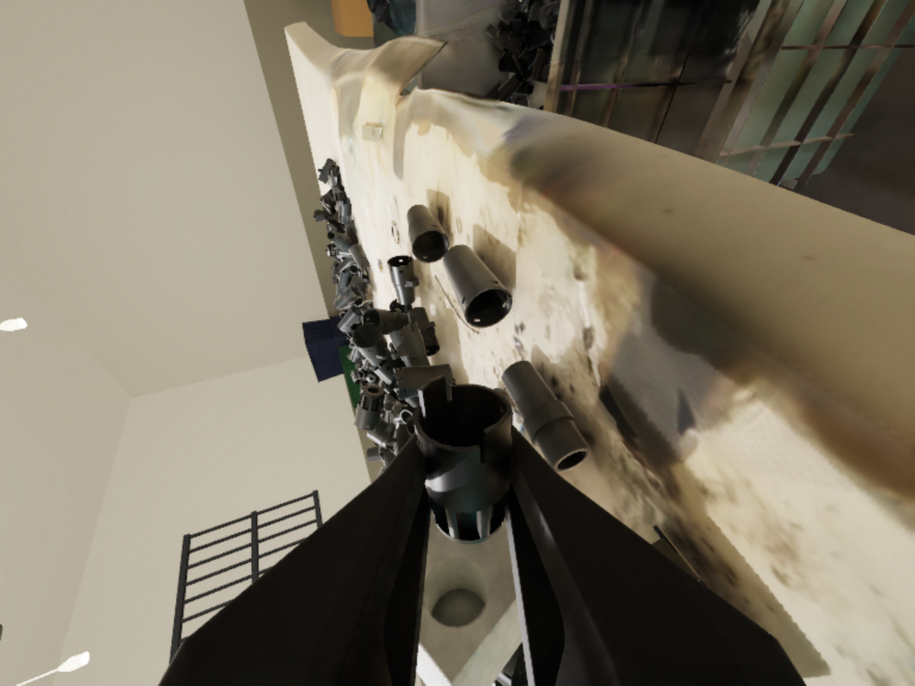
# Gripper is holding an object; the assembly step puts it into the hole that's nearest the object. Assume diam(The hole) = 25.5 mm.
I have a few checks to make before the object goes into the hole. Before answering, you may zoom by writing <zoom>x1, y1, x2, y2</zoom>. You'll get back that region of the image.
<zoom>340, 306, 720, 686</zoom>
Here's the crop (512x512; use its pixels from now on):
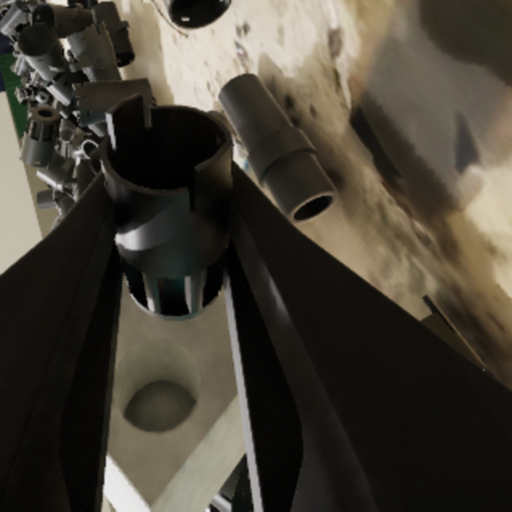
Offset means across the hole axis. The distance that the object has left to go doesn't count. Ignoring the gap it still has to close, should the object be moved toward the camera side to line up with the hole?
No
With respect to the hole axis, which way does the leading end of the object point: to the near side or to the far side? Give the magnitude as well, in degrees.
0°
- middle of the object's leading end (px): (175, 275)
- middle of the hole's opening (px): (156, 381)
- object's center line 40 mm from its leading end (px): (166, 137)
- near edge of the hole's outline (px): (160, 432)
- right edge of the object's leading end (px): (222, 270)
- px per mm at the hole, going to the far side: 3.7
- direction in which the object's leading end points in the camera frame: [0.06, 0.86, 0.51]
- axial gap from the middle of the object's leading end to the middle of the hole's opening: 56.1 mm
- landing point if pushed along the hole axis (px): (184, 401)
